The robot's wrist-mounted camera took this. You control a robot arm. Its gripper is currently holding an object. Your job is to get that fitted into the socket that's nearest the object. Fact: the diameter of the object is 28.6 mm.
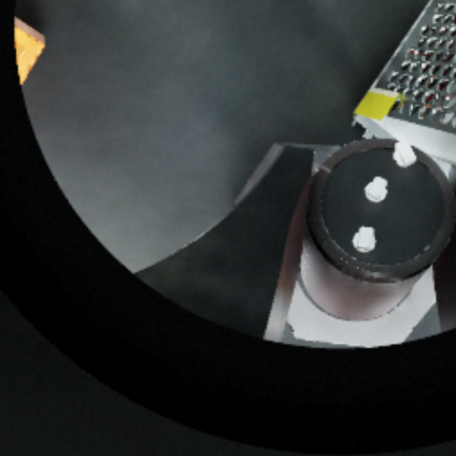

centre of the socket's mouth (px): (357, 262)
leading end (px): (356, 267)
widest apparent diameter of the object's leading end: 110 px
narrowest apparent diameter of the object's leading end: 105 px
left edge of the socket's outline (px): (294, 261)
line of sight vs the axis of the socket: 11 deg

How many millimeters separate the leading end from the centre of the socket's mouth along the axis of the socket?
Can't tell exactly from nearly end-on: about 0 to 19 mm. A side view would settle it.
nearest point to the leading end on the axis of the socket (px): (357, 266)
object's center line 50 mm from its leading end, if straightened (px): (359, 321)
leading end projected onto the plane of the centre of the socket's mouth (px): (356, 262)

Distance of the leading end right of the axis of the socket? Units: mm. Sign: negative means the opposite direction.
-0.3

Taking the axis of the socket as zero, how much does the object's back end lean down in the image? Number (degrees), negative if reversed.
-25

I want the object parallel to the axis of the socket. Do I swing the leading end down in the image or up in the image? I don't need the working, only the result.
up

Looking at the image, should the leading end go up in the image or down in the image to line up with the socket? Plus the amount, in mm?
up, 0.2 mm

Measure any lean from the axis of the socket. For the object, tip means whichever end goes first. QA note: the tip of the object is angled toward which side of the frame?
Left

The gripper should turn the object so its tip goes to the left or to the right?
So the tip goes to the right.
